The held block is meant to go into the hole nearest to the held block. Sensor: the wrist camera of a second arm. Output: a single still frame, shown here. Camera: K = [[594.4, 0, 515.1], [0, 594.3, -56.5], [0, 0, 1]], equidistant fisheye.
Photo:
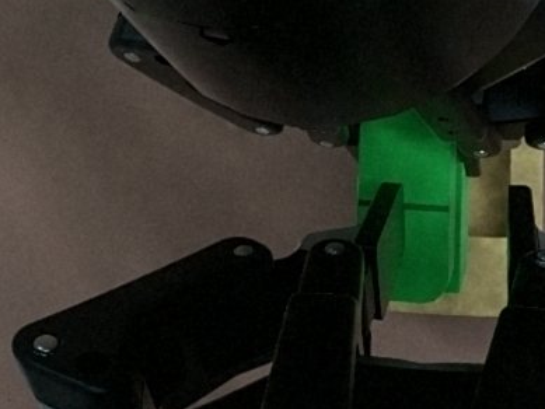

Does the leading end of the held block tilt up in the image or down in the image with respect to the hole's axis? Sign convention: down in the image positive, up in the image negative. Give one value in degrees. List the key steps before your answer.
Leading end at (427, 187)
50 mm back along its center line: (406, 203)
If it were straight, that would be at (406, 188)
The difference has a component of 15.5 px down in the image
At about 3.28 px/mm, that's 15.5 / 3.28 = 4.7 mm
Its tail end leans asin(4.7 / 50) = 5° that way, so its leading end points up in the image
Answer: -5

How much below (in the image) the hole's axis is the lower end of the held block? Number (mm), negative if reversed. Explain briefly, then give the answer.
Leading end at (427, 187), hole at (472, 163)
Gap along the axis ≈ 28.7 mm
Pushed straight in, it lands at (435, 187)
Its miss has a component of 24.5 px down in the image
Scale that way ≈ 2.3 px/mm
Offset = 24.5 / 2.3 = 10.7 mm
Answer: +10.7
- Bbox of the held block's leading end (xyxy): [384, 104, 471, 269]
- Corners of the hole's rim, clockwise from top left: (438, 90), (511, 92), (509, 237), (433, 235)
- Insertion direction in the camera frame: [-0.02, 0.39, 0.92]
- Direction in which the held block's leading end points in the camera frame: [-0.02, 0.30, 0.95]
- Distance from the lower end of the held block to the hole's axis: 19.0 mm
